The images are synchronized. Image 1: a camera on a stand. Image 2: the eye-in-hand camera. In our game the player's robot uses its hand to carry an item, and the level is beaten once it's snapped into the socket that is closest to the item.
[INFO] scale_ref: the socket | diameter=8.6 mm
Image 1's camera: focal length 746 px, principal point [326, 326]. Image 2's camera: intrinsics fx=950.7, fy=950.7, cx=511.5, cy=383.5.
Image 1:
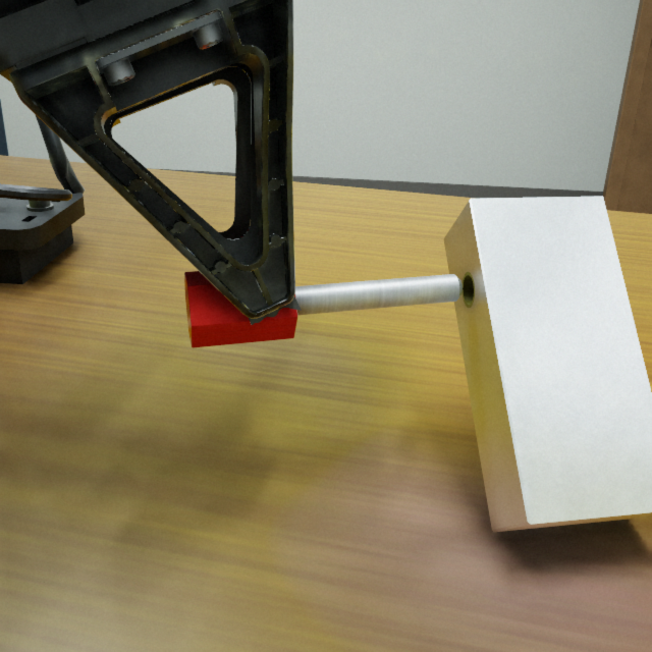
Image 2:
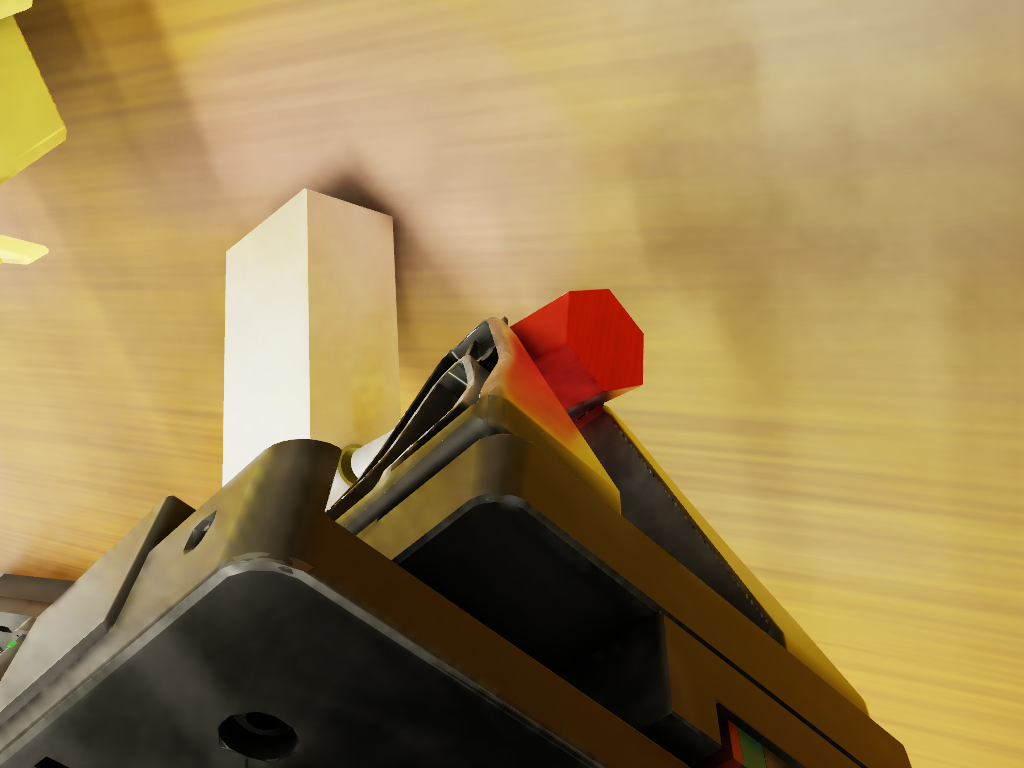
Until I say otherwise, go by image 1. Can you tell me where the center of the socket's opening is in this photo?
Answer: [468, 289]
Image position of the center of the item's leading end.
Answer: [458, 287]
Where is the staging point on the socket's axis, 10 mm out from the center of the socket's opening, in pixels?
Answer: [435, 291]
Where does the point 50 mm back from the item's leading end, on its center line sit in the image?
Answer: [290, 301]
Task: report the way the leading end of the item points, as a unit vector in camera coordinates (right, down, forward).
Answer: [0.97, -0.09, 0.22]
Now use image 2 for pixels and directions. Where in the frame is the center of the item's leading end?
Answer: [363, 466]
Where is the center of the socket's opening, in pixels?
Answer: [357, 466]
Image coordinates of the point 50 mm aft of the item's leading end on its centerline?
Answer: [502, 393]
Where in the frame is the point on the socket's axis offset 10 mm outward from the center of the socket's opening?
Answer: [382, 456]
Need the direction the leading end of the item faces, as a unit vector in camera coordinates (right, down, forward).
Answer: [-0.64, 0.34, 0.69]
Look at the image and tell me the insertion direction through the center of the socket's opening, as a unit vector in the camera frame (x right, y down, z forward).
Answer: [-0.67, 0.28, 0.69]
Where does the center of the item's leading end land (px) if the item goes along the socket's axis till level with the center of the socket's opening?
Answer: [356, 469]
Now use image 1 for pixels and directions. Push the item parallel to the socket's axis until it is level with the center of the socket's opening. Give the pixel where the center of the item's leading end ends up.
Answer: [468, 287]
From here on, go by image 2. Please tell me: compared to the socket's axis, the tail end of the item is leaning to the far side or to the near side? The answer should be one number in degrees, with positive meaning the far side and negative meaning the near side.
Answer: -0.6
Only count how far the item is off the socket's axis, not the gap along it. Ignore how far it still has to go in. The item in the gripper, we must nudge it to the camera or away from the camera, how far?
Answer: Away from the camera, 0.6 mm.
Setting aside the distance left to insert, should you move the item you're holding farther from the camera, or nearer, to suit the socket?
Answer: Farther
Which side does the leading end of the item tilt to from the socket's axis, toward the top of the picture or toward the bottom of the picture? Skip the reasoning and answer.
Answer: down
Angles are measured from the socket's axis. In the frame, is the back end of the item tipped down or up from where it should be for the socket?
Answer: up
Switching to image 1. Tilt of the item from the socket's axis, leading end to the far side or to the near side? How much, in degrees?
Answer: far side, 3.2°
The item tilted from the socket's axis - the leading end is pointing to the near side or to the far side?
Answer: far side
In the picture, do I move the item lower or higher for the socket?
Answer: Move it lower in the picture.
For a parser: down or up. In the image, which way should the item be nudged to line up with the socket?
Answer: down
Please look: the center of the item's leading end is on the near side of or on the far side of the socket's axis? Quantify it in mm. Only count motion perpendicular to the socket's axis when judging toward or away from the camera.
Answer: 0.0 mm
